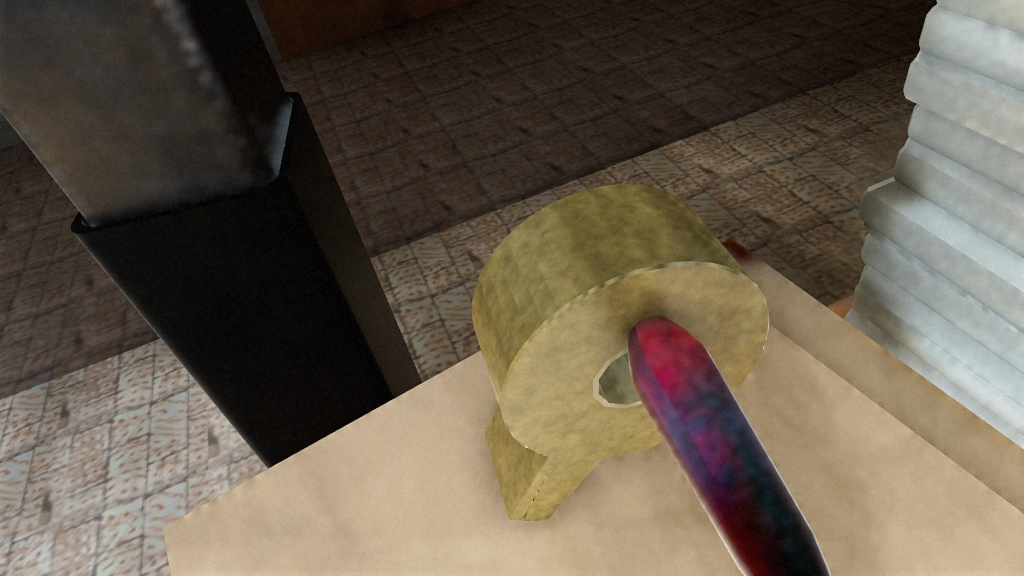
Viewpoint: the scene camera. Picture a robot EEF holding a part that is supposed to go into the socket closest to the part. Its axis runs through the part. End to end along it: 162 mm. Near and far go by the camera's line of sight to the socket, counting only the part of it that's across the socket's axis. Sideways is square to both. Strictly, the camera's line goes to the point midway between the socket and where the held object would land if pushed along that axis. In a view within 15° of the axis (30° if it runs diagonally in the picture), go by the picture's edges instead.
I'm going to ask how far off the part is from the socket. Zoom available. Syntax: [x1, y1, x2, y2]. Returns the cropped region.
[440, 120, 880, 560]
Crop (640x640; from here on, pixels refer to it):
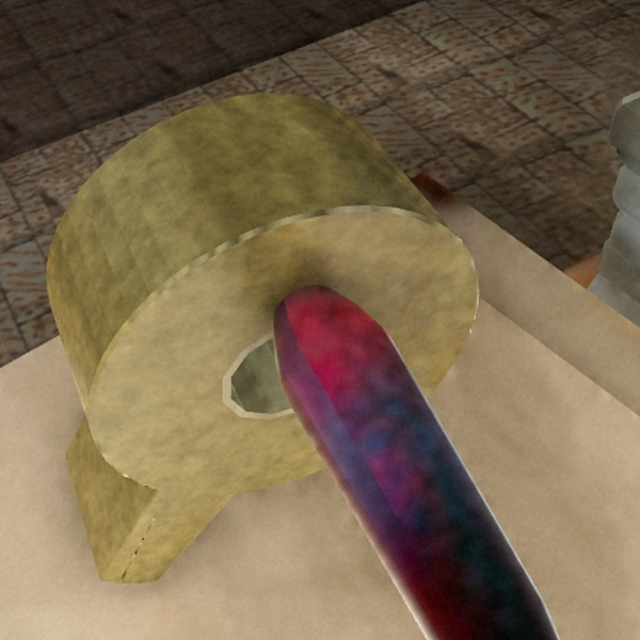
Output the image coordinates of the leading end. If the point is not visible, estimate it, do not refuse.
(304, 308)
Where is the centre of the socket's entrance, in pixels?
(289, 371)
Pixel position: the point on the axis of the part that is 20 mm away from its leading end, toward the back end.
(366, 415)
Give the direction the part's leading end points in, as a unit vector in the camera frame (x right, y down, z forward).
[-0.26, -0.65, 0.71]
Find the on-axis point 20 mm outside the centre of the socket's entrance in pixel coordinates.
(345, 474)
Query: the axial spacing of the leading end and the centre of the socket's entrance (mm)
1.1 mm
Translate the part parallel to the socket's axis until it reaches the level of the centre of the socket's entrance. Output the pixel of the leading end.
(301, 303)
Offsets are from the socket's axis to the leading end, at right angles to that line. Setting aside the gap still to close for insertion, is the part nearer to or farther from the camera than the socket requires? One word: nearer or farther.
nearer
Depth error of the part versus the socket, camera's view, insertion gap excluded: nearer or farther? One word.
nearer
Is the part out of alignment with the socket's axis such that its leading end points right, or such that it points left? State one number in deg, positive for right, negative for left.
1
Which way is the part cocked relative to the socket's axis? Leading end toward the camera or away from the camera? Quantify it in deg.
Toward, 1 degree
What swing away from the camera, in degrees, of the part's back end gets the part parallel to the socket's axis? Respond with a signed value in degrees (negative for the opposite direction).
-1
